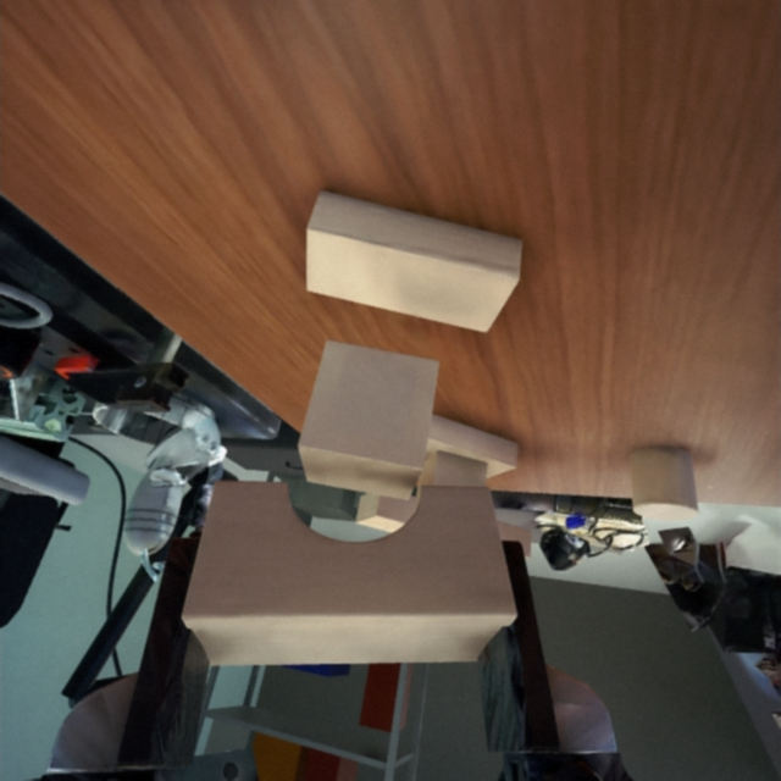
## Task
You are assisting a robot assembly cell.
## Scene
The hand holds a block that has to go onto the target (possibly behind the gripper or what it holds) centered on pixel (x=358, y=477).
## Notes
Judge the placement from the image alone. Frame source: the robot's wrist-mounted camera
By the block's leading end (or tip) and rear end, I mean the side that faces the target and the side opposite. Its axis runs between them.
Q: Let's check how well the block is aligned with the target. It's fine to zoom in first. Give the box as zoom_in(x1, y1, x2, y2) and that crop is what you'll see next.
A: zoom_in(70, 340, 510, 780)
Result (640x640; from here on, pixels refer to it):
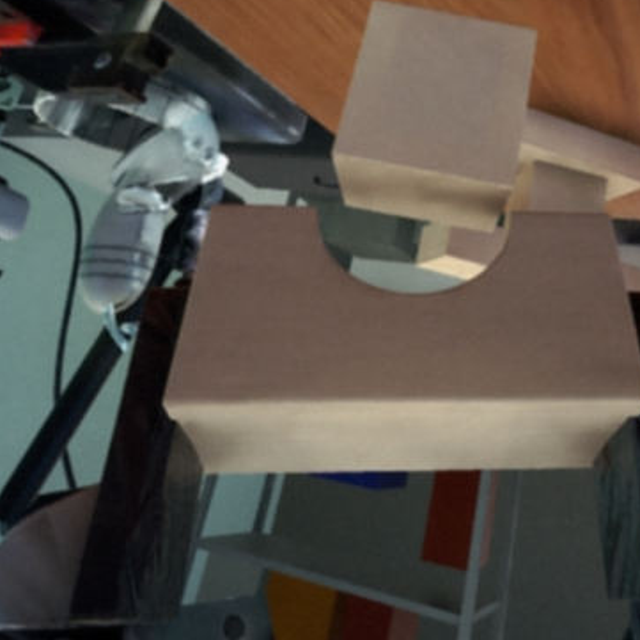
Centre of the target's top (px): (420, 199)
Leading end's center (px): (411, 255)
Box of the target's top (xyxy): [328, 153, 516, 235]
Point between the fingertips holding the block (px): (412, 277)
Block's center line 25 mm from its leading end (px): (409, 414)
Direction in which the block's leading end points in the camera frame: [-0.04, -0.72, 0.69]
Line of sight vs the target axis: 74°
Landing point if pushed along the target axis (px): (423, 199)
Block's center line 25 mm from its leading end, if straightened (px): (377, 420)
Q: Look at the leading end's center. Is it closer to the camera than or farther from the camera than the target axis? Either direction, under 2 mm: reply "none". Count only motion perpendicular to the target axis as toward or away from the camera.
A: none
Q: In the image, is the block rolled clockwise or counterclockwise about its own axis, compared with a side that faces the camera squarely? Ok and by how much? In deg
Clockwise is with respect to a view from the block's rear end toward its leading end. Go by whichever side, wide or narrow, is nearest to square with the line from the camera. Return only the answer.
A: Clockwise, 2°
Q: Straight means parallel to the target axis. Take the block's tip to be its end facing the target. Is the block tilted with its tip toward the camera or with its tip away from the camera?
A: It's tilted 18° with its tip away from the camera.
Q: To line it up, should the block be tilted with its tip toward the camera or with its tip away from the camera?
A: Tilt it 18° with its tip toward the camera.
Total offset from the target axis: 1 mm
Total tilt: 21°
